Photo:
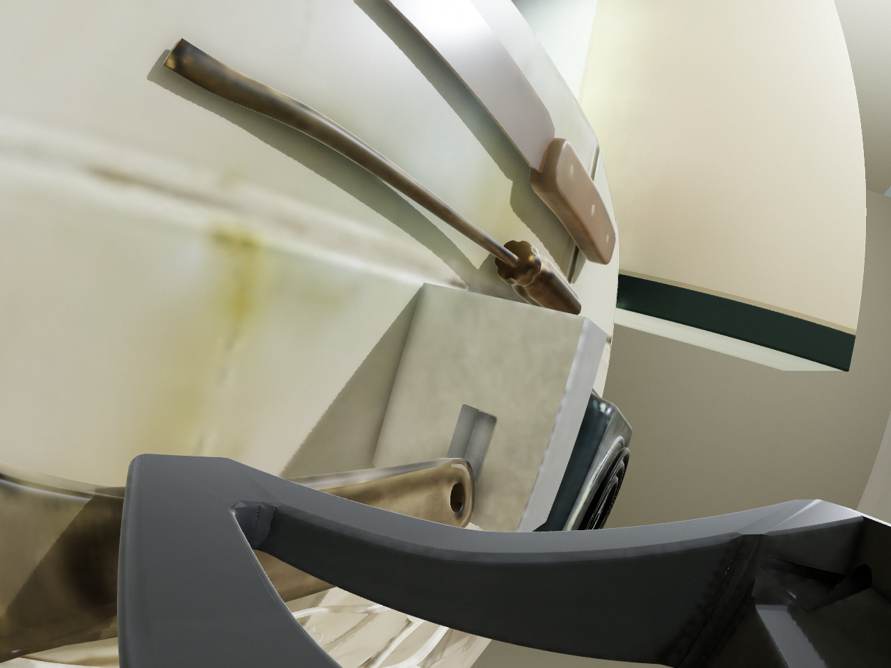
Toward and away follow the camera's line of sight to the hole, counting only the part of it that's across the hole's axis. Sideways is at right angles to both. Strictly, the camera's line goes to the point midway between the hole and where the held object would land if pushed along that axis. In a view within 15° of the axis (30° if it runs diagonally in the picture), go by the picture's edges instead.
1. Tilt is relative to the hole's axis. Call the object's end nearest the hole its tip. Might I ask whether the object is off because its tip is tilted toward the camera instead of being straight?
No
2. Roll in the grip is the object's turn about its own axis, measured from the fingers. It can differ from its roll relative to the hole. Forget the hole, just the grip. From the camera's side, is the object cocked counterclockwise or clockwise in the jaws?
counterclockwise
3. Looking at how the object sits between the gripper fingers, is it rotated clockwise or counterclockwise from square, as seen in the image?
Counterclockwise
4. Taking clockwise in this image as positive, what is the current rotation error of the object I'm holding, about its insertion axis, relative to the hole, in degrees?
-21°
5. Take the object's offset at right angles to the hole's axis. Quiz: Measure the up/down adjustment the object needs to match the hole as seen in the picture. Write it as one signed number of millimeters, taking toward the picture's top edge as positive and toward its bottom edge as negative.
+12.6 mm
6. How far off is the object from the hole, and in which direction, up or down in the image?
12.6 mm down
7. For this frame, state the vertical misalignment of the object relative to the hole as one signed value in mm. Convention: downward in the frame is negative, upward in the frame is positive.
-12.6 mm
